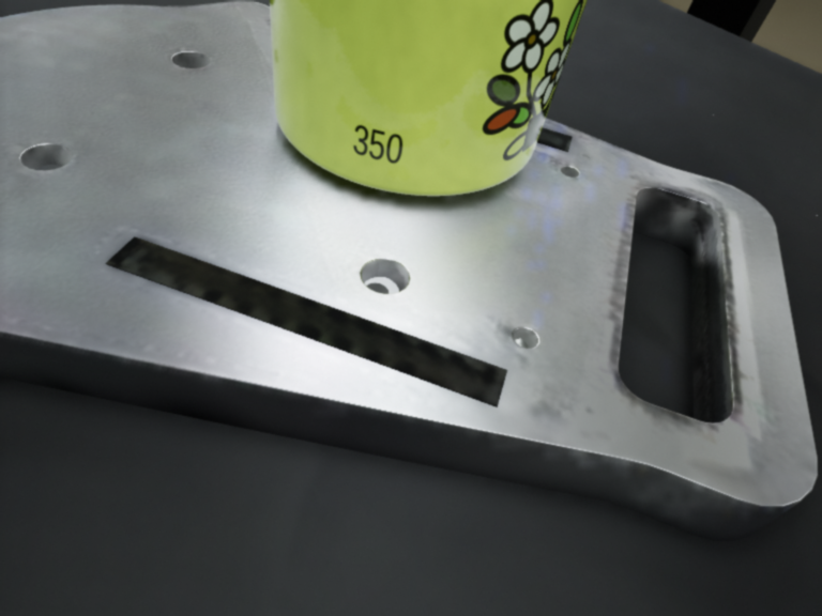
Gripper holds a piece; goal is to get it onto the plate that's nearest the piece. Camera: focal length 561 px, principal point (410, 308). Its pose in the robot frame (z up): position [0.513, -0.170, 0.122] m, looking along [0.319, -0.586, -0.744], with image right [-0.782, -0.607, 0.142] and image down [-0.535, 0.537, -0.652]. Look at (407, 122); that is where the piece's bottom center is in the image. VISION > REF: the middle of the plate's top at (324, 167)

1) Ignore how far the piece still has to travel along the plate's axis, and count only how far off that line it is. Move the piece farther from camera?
No
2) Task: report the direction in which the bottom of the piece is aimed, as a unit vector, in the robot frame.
[-0.02, 0.02, -1.00]
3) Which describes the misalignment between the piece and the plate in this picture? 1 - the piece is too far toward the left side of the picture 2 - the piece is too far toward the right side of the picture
2
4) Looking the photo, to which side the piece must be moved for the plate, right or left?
Left
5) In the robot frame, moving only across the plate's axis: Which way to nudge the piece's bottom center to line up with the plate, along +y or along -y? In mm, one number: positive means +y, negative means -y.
32
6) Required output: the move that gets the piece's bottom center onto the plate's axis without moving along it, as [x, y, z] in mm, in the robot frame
[6.2, 32.1, 0.0]
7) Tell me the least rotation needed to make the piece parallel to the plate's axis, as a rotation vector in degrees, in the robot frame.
[-1, -1, 0]
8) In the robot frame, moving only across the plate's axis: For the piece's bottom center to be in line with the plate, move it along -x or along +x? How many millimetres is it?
+x, 6 mm
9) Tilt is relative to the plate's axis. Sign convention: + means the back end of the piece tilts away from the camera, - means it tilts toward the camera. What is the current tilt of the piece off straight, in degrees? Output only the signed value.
+2
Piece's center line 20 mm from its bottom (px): (416, 61)
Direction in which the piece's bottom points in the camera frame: [-0.14, 0.67, 0.73]
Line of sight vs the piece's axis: 61 degrees
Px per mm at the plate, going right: 3.3
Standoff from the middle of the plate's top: 6 mm
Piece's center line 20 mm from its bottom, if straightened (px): (416, 62)
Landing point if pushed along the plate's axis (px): (404, 138)
